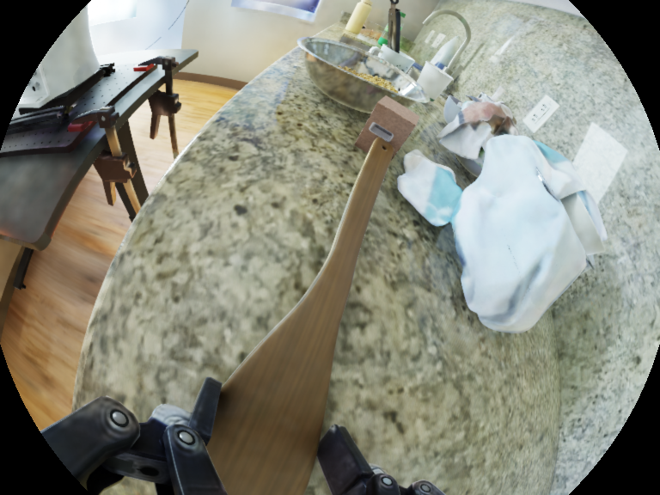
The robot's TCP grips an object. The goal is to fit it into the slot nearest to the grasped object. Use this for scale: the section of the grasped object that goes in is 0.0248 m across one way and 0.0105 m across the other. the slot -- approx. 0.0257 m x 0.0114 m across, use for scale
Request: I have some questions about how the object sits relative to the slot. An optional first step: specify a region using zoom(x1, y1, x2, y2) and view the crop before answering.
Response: zoom(340, 90, 440, 190)
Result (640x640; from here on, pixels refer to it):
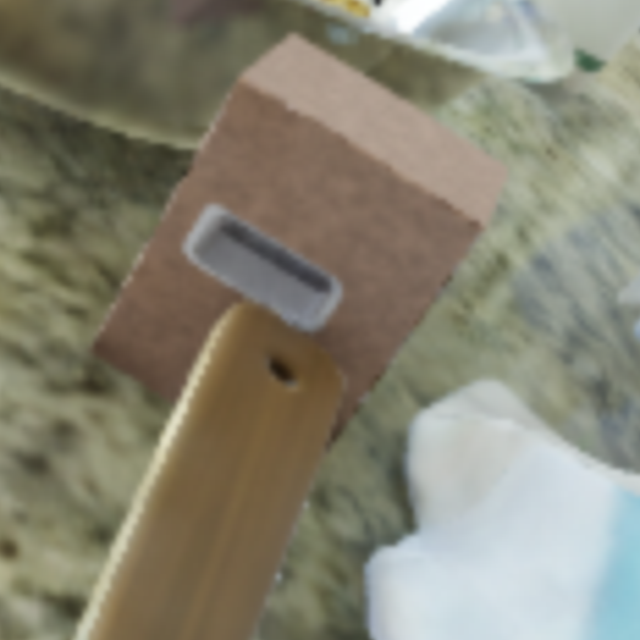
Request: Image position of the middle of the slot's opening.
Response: (262, 269)
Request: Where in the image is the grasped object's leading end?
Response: (284, 343)
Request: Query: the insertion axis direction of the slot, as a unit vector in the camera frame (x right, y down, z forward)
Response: [0.41, -0.70, 0.58]
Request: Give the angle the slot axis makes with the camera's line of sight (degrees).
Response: 24
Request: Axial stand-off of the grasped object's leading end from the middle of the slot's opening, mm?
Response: Can't tell exactly at this size: about 0 to 23 mm. A closer look would settle it.
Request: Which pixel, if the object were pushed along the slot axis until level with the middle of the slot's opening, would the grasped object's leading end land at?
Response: (295, 326)
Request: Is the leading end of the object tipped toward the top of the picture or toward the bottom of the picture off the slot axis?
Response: up
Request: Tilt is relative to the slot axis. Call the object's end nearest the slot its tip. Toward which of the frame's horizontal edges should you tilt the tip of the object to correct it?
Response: Toward the bottom edge
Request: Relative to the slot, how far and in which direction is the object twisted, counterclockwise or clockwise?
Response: It's twisted 9° clockwise.
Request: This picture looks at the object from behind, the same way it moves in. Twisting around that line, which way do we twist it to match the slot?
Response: Counterclockwise.
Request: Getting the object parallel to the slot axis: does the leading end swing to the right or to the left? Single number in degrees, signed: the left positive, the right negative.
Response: -4
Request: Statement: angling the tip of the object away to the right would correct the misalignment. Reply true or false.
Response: true
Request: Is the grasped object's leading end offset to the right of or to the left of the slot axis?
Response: right
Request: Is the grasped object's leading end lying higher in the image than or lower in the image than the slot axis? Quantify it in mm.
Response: 10 mm lower
